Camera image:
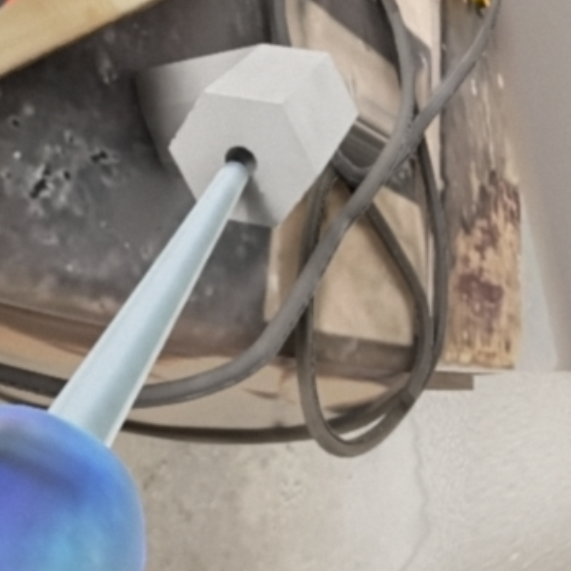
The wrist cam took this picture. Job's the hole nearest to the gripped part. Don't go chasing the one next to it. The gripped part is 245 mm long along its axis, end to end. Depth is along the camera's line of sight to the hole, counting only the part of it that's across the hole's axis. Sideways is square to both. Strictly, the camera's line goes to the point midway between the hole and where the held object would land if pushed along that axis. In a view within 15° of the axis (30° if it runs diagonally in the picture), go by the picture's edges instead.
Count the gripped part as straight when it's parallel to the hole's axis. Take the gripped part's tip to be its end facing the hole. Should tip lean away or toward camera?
toward

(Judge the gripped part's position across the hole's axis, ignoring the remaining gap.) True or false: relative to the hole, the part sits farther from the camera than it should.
True

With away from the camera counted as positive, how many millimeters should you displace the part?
-1.9 mm

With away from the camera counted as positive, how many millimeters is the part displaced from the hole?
1.9 mm

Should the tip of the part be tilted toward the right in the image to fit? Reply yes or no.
yes

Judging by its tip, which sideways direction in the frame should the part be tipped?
Right
